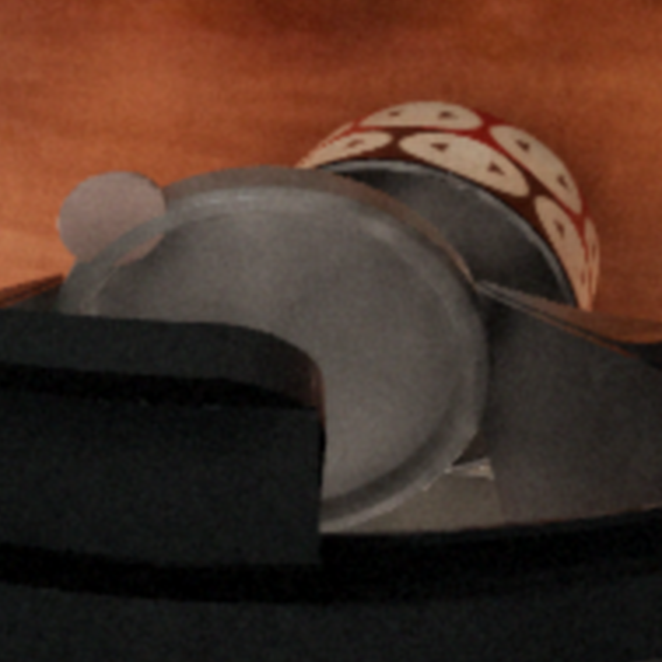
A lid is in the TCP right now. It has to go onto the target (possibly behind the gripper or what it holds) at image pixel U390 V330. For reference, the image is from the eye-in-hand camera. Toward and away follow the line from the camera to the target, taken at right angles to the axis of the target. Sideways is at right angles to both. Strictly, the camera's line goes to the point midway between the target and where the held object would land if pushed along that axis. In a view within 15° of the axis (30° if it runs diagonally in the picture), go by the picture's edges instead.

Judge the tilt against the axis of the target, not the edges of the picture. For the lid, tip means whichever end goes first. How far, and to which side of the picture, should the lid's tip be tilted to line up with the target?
20° to the right

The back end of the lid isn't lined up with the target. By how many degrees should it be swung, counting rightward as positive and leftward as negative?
-20°

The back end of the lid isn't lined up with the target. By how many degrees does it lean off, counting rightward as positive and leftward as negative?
+20°

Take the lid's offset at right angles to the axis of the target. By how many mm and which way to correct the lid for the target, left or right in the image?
14 mm right

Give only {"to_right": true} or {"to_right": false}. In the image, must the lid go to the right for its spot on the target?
{"to_right": true}

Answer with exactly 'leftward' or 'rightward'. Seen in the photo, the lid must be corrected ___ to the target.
rightward
